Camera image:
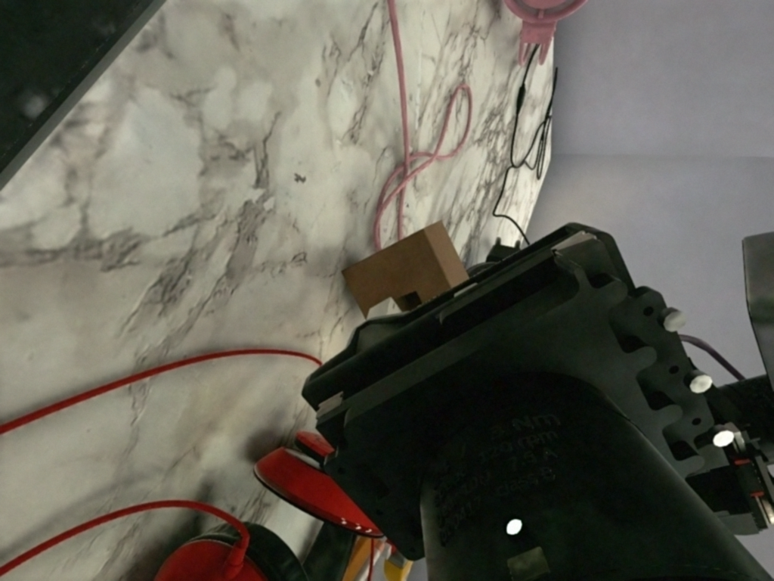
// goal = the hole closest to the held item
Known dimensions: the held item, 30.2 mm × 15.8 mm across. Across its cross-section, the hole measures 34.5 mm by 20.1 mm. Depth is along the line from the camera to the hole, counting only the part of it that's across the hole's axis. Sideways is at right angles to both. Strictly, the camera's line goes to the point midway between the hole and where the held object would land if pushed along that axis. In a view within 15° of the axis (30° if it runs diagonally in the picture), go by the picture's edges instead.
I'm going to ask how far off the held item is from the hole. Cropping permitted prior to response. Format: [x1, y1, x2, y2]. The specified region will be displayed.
[360, 280, 480, 400]
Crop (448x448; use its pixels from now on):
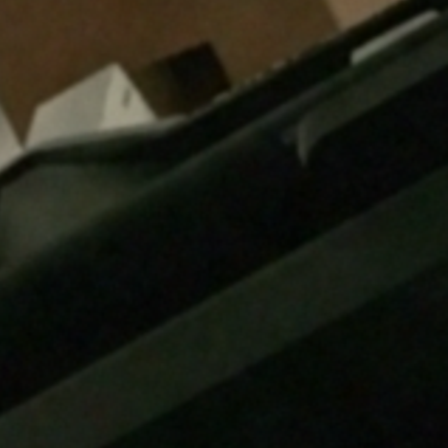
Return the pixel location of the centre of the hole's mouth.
(208, 144)
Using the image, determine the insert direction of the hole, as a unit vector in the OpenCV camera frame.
[0.52, -0.34, 0.78]
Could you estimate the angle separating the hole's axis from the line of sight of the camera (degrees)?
38°
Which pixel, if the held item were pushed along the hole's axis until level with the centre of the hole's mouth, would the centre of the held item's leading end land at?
(184, 109)
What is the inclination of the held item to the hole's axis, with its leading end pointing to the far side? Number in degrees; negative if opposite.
17
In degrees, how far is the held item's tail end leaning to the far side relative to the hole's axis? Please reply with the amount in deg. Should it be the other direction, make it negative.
-17
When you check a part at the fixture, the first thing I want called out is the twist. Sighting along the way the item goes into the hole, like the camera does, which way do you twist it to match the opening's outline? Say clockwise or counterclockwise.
clockwise
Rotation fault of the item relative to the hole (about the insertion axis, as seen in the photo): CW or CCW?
CCW
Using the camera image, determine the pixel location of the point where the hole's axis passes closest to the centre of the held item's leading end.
(153, 191)
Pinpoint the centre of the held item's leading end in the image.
(127, 154)
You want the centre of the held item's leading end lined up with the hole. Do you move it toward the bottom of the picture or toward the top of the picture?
down
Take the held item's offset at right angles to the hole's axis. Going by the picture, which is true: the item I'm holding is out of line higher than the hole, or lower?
higher
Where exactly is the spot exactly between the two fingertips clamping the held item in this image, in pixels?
(139, 234)
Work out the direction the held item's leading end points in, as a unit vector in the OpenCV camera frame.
[0.11, -0.41, 0.91]
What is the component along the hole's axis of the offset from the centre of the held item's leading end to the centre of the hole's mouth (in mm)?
19.9 mm
